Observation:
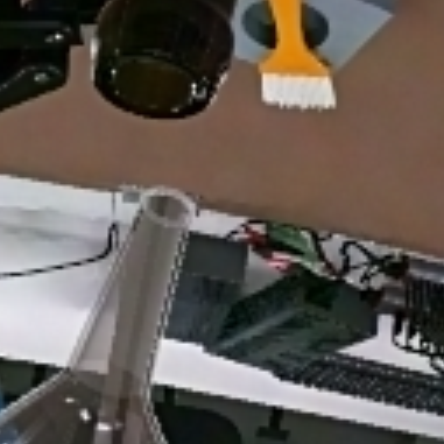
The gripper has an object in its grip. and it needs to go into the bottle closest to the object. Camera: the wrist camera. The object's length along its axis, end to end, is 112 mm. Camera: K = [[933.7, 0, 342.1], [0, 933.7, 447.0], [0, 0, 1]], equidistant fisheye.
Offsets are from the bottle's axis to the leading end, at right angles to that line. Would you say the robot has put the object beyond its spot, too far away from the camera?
No

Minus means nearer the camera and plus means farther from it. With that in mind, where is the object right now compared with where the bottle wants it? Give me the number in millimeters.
-5.0 mm

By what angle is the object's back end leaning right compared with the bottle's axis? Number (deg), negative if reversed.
-7

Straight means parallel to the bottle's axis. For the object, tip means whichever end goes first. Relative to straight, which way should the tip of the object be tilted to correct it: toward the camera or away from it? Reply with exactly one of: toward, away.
toward

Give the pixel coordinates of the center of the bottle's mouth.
[152, 87]

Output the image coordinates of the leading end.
[168, 204]

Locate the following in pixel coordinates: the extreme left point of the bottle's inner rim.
[109, 79]

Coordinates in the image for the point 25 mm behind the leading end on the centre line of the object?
[133, 301]

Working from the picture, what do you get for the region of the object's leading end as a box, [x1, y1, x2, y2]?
[140, 184, 197, 222]

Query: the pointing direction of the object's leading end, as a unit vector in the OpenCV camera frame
[0.18, -0.89, 0.41]

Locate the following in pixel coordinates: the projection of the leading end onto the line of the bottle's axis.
[123, 205]

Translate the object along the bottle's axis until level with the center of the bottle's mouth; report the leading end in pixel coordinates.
[195, 84]
